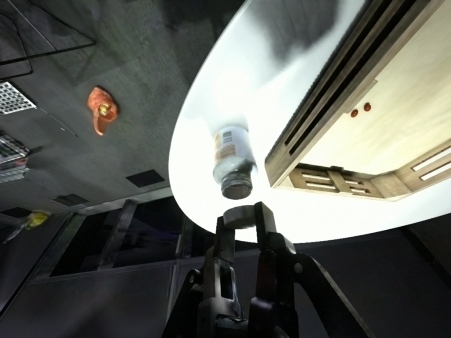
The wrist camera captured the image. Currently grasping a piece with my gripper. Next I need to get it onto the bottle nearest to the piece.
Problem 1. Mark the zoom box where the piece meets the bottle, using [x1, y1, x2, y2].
[190, 150, 290, 250]
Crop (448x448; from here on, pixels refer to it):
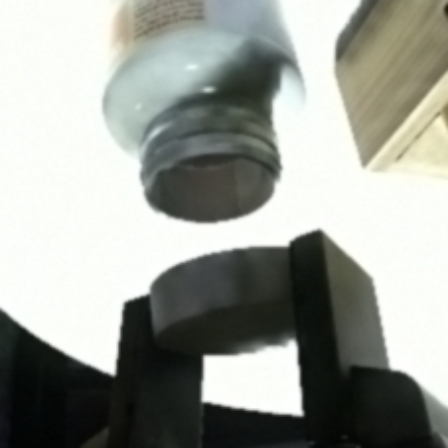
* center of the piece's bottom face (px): (241, 280)
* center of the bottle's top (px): (212, 192)
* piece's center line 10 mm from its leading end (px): (249, 328)
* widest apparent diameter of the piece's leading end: 187 px
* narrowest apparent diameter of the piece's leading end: 60 px
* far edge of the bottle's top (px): (217, 225)
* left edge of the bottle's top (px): (144, 199)
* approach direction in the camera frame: [-0.04, -0.75, 0.66]
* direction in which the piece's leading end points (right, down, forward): [-0.09, -0.81, 0.57]
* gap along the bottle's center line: 26.8 mm
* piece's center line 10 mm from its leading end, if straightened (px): (247, 327)
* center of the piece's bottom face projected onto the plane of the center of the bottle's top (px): (228, 175)

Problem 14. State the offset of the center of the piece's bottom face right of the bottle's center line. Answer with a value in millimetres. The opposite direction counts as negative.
+4.3

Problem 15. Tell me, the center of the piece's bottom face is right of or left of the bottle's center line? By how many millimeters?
right, 4.3 mm

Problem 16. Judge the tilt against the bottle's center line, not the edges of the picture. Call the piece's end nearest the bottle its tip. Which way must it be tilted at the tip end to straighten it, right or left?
right

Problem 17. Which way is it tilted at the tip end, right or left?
left

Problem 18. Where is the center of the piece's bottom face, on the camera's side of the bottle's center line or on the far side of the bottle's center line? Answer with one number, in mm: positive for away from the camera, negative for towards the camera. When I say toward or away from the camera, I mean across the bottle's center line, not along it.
-6.7

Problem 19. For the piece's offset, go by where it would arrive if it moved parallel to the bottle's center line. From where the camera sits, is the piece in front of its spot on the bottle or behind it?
in front

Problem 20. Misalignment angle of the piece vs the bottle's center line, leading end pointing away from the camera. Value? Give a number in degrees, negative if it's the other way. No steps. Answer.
-6

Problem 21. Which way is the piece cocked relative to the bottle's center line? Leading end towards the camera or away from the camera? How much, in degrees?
towards, 6°
